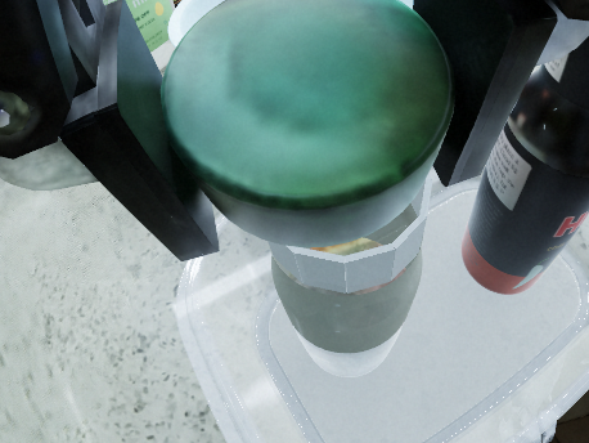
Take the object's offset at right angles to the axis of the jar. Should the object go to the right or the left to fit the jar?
It should go to the right.
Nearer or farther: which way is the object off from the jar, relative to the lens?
Nearer
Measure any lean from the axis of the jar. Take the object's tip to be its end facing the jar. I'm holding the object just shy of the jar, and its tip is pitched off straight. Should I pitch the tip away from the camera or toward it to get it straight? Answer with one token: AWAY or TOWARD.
TOWARD
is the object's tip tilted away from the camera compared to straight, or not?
yes
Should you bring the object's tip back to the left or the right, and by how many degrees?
The right, 2°
